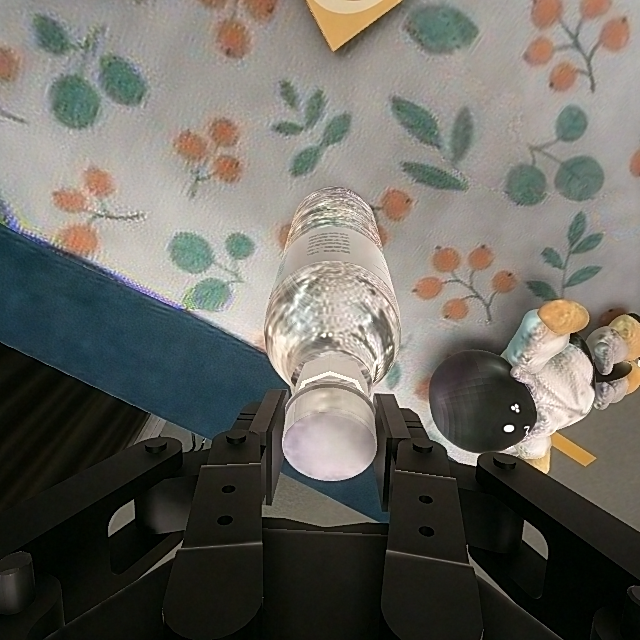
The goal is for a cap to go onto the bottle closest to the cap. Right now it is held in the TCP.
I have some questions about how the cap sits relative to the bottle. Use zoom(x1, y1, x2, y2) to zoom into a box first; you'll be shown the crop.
zoom(260, 340, 420, 500)
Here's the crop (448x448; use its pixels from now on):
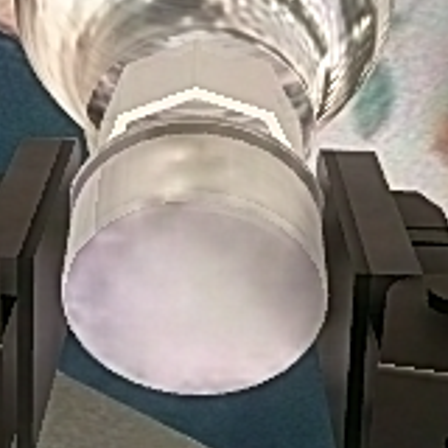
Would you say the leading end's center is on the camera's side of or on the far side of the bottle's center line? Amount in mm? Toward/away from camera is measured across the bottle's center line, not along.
far side, 4 mm
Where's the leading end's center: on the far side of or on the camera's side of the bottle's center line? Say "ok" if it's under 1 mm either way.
far side
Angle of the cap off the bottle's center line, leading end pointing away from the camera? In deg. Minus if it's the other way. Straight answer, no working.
0
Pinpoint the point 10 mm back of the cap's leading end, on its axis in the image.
(194, 278)
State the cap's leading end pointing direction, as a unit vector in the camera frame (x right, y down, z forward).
[0.04, -0.47, 0.88]
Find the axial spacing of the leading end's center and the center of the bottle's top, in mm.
4 mm
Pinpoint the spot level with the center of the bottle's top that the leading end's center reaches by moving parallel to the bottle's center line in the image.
(196, 199)
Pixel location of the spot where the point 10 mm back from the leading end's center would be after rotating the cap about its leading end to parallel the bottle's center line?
(195, 278)
